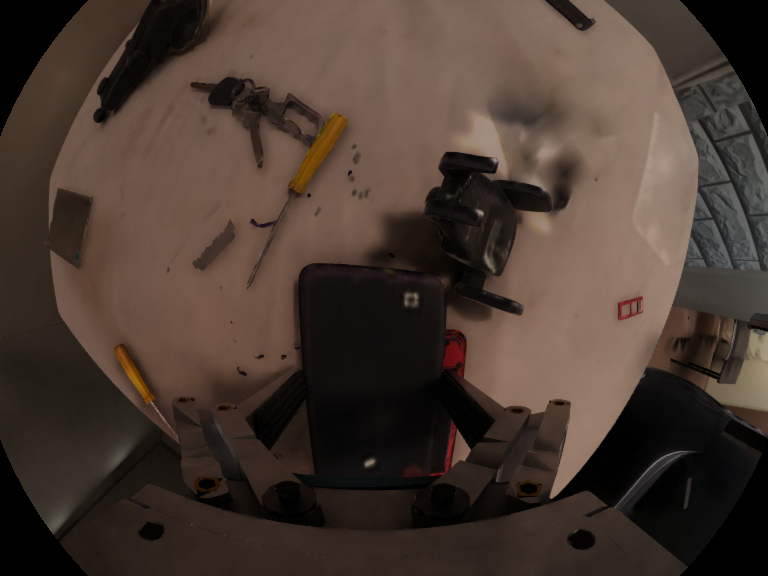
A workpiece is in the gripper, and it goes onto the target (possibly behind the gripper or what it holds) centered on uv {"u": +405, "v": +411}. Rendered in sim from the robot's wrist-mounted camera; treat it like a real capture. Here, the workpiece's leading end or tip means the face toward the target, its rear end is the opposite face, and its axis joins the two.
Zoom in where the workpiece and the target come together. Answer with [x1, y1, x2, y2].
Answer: [180, 150, 550, 520]
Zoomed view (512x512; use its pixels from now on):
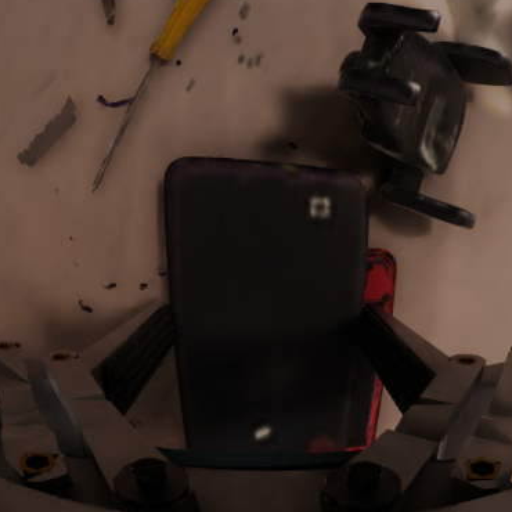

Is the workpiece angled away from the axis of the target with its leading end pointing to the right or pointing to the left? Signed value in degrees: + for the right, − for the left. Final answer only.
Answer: 1

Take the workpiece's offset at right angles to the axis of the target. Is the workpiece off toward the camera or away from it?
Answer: toward

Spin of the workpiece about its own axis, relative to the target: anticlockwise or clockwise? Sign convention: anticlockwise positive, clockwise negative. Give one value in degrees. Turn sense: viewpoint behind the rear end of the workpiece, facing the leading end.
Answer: -1

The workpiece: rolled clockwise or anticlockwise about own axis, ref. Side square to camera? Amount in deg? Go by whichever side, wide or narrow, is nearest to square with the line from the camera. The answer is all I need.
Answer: Anticlockwise, 1 deg

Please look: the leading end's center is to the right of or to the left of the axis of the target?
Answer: Left

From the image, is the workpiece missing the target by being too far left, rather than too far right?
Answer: Yes
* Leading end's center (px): (265, 353)
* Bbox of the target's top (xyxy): [231, 255, 394, 443]
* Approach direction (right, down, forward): [-0.03, -0.10, 0.99]
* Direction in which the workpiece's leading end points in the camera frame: [-0.02, -0.10, 0.99]
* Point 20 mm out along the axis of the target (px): (316, 384)
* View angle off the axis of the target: 31 deg
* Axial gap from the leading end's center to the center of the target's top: 14.1 mm
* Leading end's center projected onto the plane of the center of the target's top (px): (265, 338)
